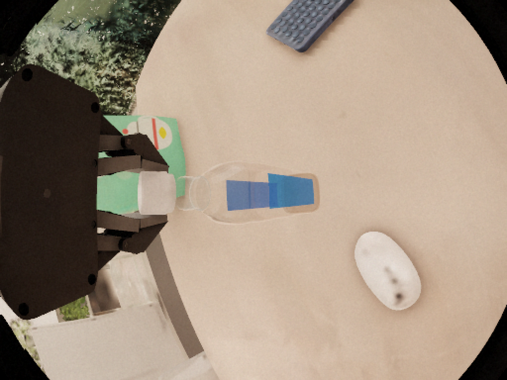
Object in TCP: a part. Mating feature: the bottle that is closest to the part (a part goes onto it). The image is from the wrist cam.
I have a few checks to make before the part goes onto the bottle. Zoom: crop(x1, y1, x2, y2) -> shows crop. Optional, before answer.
crop(100, 140, 200, 240)
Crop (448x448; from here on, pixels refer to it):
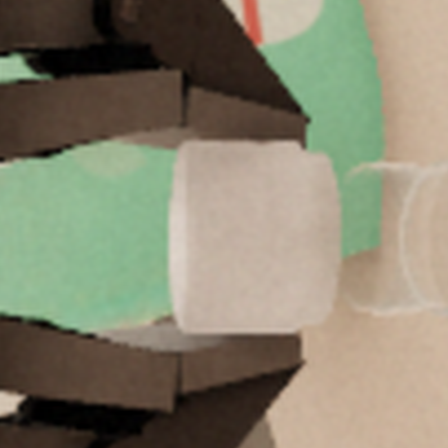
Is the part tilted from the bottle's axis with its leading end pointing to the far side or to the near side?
Near side
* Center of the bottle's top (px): (370, 238)
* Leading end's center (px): (318, 237)
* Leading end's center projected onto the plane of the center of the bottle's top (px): (362, 238)
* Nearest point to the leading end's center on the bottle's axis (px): (326, 238)
